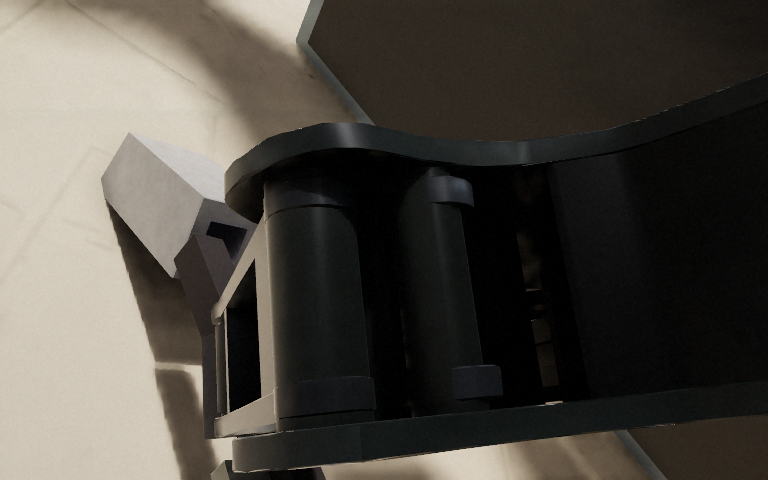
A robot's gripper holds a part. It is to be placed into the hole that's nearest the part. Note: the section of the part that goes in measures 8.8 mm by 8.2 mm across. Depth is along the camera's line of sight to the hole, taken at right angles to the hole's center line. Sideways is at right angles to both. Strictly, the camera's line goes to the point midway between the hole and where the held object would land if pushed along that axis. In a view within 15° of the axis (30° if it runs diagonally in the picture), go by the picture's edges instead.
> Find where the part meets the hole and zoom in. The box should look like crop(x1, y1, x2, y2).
crop(90, 160, 280, 350)
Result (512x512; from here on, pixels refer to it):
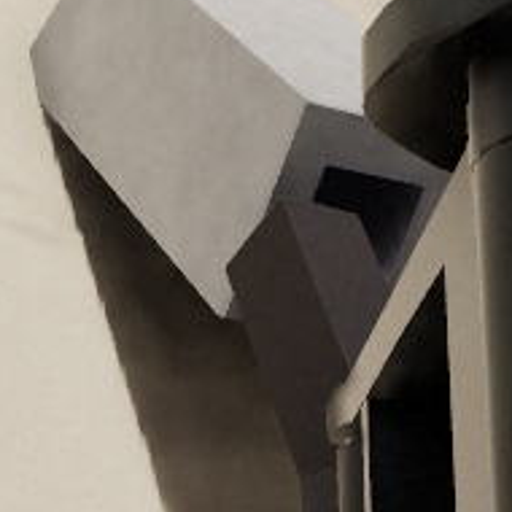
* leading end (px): (291, 239)
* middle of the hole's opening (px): (355, 230)
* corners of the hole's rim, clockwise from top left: (325, 164), (425, 186), (382, 292), (282, 275)
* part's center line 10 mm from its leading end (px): (324, 328)
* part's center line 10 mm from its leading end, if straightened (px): (341, 291)
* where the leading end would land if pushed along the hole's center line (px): (278, 226)

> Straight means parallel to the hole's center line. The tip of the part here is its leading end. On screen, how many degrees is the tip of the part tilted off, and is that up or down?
17°, up

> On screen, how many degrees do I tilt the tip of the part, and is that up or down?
17°, down

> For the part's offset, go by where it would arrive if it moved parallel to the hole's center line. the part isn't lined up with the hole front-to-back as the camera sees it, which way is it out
forward, toward the camera

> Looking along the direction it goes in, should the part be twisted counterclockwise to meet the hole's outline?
Yes.
